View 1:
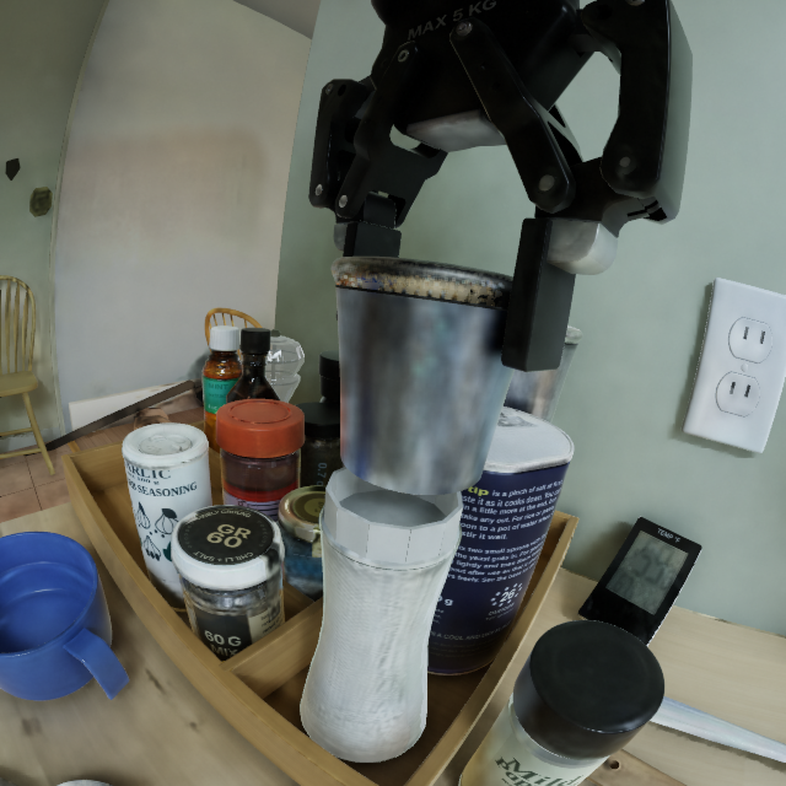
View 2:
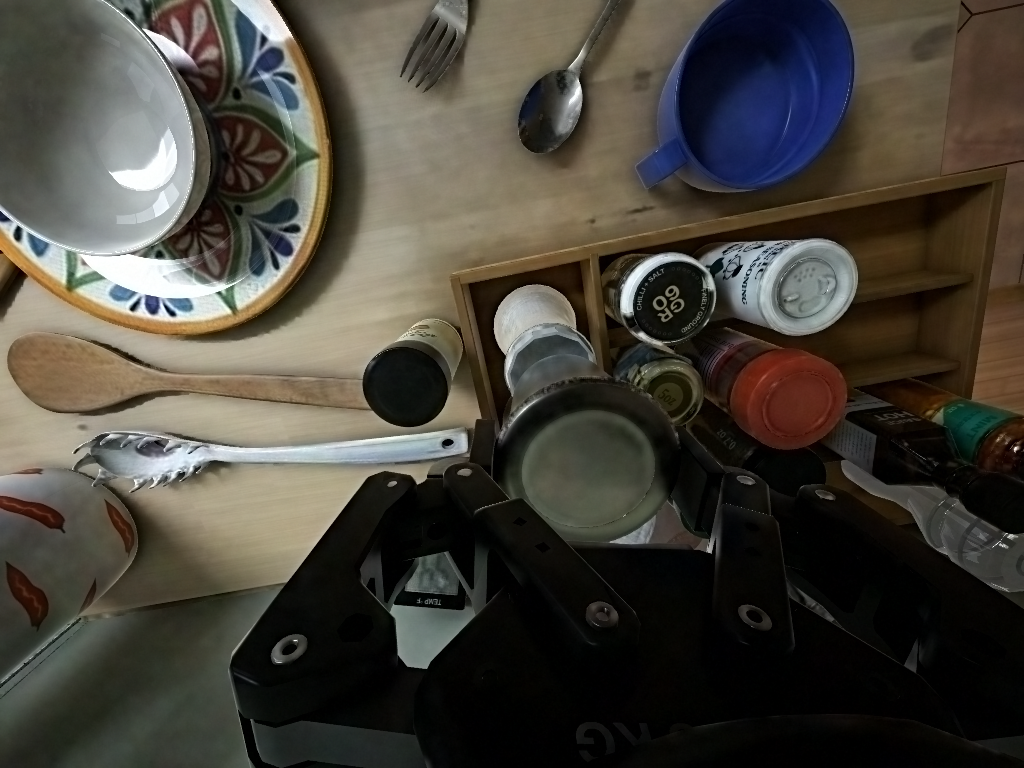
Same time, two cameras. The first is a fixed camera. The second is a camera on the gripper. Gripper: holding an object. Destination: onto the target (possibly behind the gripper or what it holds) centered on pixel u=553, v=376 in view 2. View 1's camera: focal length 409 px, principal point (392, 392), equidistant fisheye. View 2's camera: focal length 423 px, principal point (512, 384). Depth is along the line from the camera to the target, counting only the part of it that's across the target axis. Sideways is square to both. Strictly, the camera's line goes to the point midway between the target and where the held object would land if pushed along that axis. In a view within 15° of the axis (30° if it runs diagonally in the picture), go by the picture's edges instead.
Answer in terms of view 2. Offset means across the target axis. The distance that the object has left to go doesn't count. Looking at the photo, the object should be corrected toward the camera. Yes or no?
Yes
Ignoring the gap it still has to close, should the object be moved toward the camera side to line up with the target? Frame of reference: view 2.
Yes
